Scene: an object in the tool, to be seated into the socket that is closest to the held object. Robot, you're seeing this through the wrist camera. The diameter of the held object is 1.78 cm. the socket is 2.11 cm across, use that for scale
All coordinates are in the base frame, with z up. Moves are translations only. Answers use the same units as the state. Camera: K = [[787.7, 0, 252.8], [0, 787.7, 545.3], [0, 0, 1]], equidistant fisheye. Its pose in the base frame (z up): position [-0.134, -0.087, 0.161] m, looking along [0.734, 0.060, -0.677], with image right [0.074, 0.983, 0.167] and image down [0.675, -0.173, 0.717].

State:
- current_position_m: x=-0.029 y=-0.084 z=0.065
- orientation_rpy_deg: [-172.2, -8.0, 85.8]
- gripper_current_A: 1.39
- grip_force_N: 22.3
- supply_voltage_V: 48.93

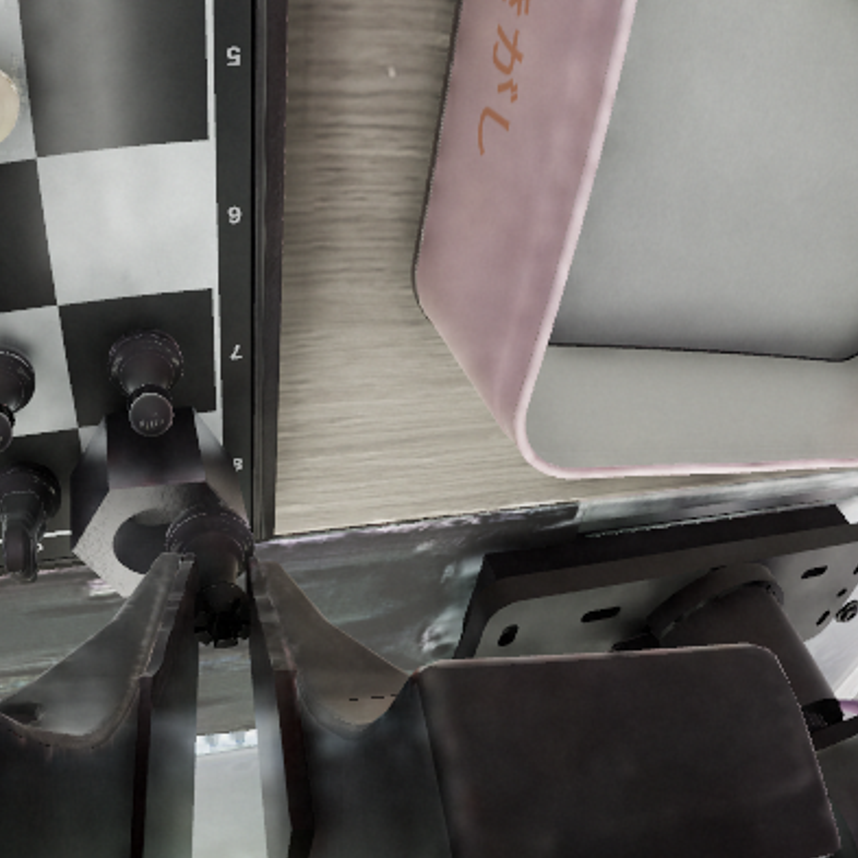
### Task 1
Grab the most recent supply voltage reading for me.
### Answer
48.93 V
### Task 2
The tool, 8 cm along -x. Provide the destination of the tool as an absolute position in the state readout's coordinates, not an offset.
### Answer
x=-0.109 y=-0.084 z=0.065
